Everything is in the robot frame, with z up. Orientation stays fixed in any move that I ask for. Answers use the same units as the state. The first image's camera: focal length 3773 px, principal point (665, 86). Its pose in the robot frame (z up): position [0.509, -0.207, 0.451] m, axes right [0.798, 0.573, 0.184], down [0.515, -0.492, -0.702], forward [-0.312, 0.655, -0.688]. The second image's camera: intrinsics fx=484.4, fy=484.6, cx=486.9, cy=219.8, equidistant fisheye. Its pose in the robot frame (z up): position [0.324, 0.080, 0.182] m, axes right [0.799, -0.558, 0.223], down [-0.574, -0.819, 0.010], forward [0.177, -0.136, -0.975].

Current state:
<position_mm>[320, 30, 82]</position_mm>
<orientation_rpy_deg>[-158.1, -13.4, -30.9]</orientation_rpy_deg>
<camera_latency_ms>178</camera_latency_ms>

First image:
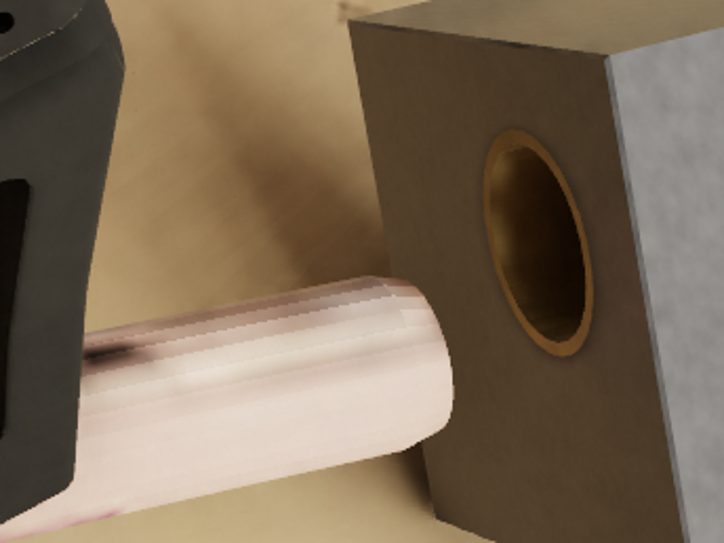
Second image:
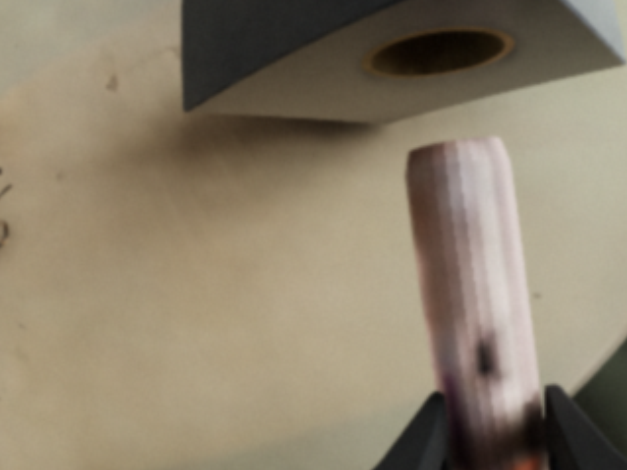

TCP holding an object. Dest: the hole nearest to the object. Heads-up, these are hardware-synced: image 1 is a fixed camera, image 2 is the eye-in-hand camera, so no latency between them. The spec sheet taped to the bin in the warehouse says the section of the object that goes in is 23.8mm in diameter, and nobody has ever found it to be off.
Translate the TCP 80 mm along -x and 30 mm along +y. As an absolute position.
[240, 60, 82]
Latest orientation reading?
[-158.1, -13.4, -30.9]
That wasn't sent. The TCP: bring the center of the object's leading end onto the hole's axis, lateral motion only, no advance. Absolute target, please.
[317, 31, 95]
